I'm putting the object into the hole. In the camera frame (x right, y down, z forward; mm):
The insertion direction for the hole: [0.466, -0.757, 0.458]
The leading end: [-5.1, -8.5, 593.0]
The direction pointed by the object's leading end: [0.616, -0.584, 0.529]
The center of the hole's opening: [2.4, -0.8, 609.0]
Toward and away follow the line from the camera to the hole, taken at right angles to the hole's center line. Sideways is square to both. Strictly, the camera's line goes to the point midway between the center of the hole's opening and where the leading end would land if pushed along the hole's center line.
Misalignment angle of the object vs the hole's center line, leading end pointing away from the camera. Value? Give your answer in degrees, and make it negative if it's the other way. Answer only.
5
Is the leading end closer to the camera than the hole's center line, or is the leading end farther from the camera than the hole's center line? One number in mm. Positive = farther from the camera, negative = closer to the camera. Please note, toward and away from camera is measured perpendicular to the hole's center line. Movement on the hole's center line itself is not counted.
-15.4
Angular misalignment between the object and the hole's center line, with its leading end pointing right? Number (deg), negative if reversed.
13
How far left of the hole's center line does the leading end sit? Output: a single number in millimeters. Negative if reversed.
10.6
